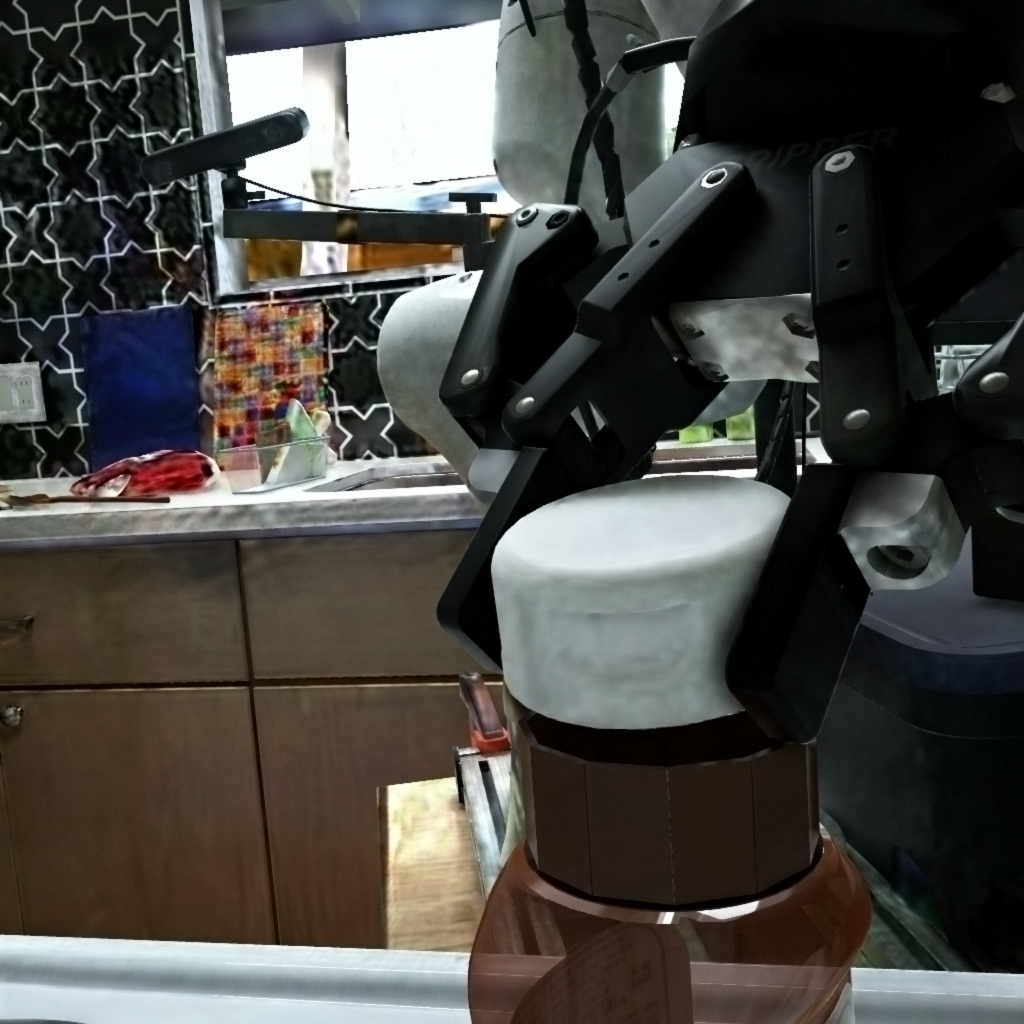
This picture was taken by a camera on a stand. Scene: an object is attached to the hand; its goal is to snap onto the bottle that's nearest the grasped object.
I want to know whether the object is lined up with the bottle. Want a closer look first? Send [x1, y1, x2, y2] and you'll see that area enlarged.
[430, 390, 1010, 970]
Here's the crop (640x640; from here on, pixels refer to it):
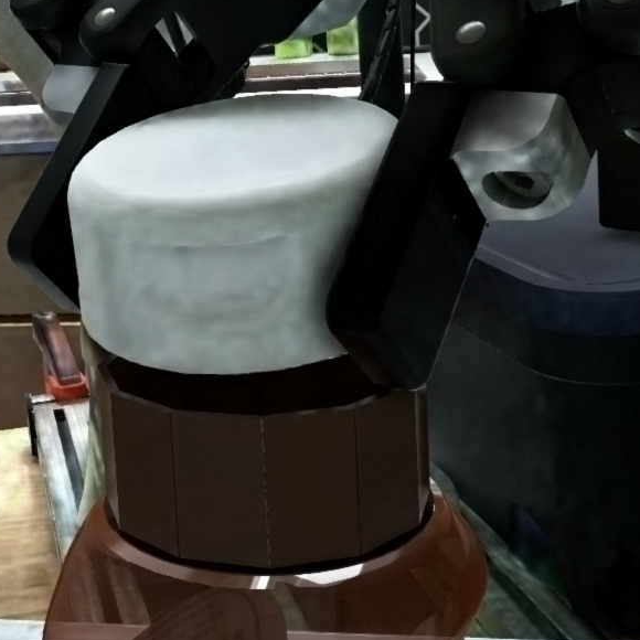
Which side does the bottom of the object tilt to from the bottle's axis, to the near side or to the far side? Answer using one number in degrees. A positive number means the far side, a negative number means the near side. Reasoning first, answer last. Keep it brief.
If it were straight, the object would be seen about 75° from end-on
It's seen about 65° from end-on
Its rear end leans 75 - 65 = 10° to the near side, so its bottom points to the far side
Final answer: 10
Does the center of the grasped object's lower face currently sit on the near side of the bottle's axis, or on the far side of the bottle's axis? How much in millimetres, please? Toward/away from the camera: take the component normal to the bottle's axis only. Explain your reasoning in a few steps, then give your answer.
Bottom at (256, 287), bottle at (258, 360)
Gap along the axis ≈ 8.9 mm
Pushed straight on, it lands at (259, 343)
Its miss has a component of 16.8 px to the far side
Scale that way ≈ 2.02 px/mm
Offset = 16.8 / 2.02 = 8.3 mm
Final answer: 8.3 mm to the far side
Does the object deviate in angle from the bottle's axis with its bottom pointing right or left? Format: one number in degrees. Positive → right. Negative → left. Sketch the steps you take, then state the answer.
Bottom at (256, 287)
20 mm back along its center line: (238, 165)
If it were straight, that would be at (248, 158)
The difference has a component of 11.0 px left
At about 6.73 px/mm, that's 11.0 / 6.73 = 1.6 mm
Its rear end leans asin(1.6 / 20) = 5° that way, so its bottom points right
Final answer: 5
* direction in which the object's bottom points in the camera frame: [0.18, 0.94, 0.29]
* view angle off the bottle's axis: 72 degrees
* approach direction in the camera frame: [0.07, 0.99, 0.13]
